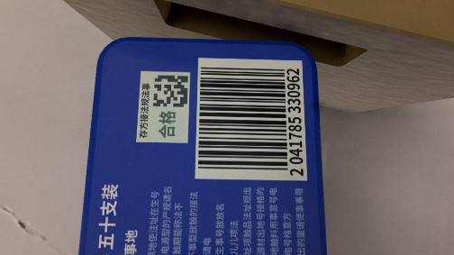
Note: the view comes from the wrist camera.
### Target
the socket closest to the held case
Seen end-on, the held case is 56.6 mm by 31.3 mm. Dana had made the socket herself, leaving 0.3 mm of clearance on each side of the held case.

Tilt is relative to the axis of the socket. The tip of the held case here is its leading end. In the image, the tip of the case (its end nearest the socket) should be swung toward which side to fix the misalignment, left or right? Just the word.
right
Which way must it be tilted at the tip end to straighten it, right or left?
right
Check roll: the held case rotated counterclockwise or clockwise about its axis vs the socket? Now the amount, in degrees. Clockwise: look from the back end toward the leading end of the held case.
clockwise, 1 deg
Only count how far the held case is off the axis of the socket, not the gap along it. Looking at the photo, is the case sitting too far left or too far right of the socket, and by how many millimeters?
Too far left, 12 mm
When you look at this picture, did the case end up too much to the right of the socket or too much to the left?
left
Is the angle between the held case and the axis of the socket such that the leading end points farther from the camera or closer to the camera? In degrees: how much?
farther, 18 deg
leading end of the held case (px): (208,61)
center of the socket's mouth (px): (256,36)
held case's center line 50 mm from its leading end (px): (204,240)
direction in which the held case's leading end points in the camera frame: [0.01, -0.96, 0.29]
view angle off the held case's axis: 65 deg
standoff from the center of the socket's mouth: 10 mm
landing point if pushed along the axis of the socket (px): (216,26)
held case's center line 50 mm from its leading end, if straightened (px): (166,231)
